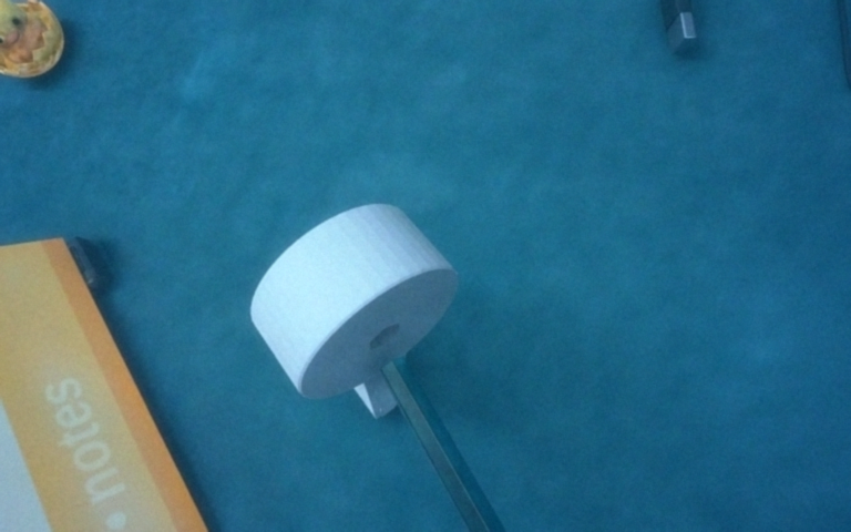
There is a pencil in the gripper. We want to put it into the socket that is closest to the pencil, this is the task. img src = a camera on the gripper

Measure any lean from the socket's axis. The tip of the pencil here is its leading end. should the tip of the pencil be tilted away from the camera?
no
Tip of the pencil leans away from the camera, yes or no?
Yes
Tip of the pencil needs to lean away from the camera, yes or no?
No
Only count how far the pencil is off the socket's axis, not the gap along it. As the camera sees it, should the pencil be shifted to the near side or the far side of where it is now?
the near side
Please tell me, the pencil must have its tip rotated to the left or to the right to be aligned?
To the left.
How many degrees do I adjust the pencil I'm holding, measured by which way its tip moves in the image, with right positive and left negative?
-7°
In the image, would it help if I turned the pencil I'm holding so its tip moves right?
No
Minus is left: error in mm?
-3 mm
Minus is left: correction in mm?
3 mm
